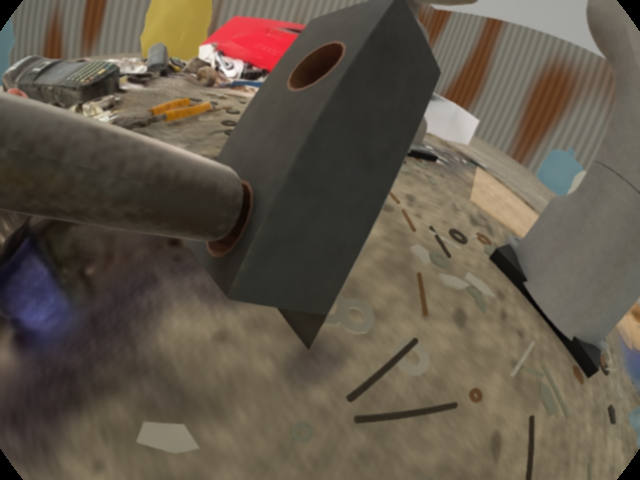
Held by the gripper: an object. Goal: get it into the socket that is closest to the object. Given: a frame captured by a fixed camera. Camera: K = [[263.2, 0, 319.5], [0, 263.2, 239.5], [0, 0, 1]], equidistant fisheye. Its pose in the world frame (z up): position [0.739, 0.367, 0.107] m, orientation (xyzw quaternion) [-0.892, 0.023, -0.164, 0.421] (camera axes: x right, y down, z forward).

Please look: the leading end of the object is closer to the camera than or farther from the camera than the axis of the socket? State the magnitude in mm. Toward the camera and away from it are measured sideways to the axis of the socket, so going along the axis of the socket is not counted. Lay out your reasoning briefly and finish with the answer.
Leading end at (220, 204), socket at (226, 217)
Gap along the axis ≈ 4.9 mm
Pushed straight in, it lands at (234, 210)
Its miss has a component of 4.2 px closer to the camera
Scale that way ≈ 1.54 px/mm
Offset = 4.2 / 1.54 = 2.7 mm
Answer: 2.7 mm closer
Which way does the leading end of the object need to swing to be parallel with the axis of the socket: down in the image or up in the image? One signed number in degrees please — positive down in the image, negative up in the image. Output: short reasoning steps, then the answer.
Leading end at (220, 204)
30 mm back along its center line: (119, 179)
If it were straight, that would be at (124, 160)
The difference has a component of 19.0 px down in the image
At about 4.39 px/mm, that's 19.0 / 4.39 = 4.3 mm
Its tail end leans asin(4.3 / 30) = 8° that way, so its leading end points up in the image
Answer: 8
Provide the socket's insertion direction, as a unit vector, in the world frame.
[0.83, 0.25, -0.50]
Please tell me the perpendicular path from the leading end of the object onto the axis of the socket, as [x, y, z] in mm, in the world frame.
[-2.1, 0.7, -3.1]
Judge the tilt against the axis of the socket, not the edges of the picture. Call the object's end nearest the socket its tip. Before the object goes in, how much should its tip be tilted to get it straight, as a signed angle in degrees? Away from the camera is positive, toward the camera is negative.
-9°
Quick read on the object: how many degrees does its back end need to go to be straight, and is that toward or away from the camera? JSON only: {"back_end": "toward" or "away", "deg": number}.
{"back_end": "away", "deg": 9}
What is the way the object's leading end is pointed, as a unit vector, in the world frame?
[0.78, 0.45, -0.44]
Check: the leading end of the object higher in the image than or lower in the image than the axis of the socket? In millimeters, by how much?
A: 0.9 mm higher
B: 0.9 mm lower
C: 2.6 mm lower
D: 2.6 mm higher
D
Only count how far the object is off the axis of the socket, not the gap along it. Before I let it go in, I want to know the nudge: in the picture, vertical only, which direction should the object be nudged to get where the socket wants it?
Down
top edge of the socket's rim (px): (242, 182)
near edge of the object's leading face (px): (241, 212)
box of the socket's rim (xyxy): [207, 183, 250, 253]
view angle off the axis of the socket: 63°
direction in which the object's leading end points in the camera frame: [0.53, 0.11, 0.84]
